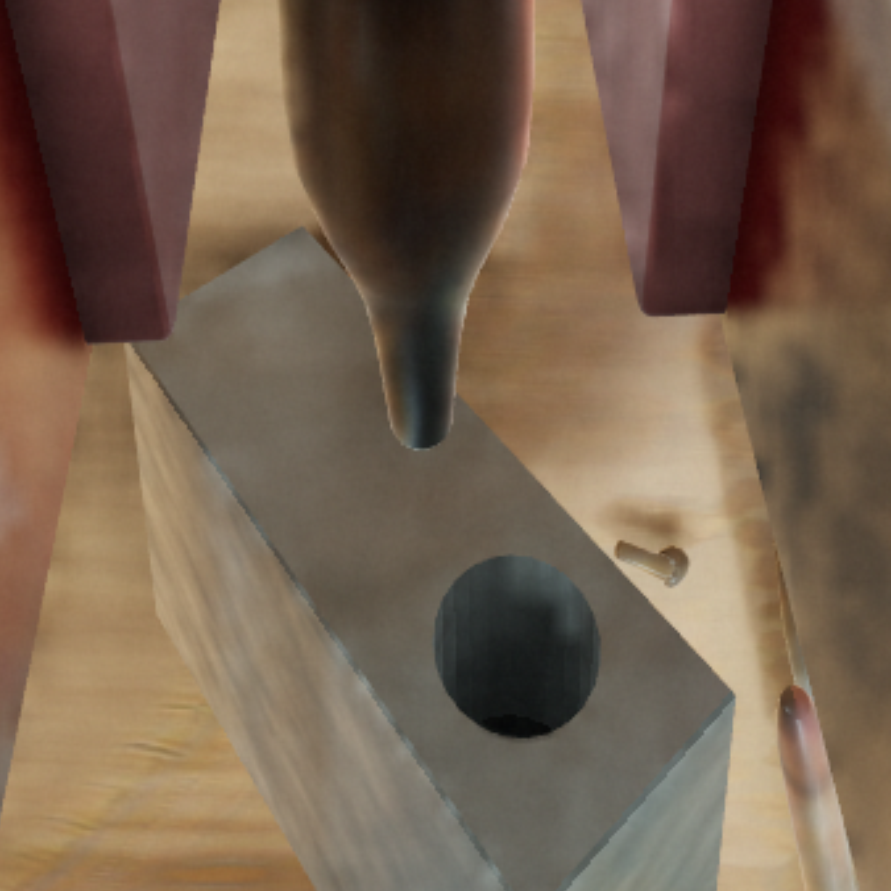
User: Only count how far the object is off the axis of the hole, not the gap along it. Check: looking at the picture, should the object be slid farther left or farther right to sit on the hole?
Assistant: Farther right
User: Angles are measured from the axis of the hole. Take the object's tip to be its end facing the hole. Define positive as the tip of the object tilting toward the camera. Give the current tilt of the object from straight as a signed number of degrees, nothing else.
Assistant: -2.0
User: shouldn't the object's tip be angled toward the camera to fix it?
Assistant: yes
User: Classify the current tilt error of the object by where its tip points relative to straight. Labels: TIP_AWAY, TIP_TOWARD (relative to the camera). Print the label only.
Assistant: TIP_AWAY
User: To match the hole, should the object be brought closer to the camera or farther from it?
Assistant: Farther
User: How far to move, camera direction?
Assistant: 3.3 mm away from the camera.
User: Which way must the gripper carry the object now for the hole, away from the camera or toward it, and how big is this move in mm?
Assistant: Away from the camera, 3.3 mm.
